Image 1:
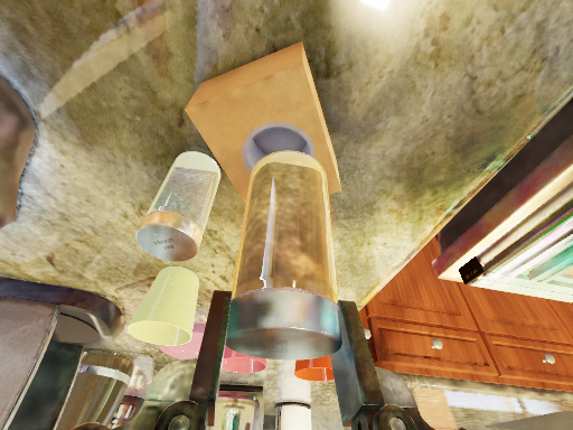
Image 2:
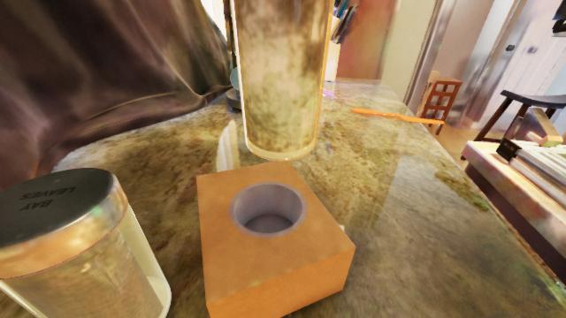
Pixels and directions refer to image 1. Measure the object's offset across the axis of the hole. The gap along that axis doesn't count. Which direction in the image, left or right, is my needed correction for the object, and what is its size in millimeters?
Left, 7 mm
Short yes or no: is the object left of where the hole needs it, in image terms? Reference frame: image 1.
No
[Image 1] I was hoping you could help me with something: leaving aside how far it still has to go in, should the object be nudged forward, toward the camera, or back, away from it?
back
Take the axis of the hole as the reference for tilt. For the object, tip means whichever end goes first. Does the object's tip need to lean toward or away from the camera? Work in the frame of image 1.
It needs to lean away from the camera.
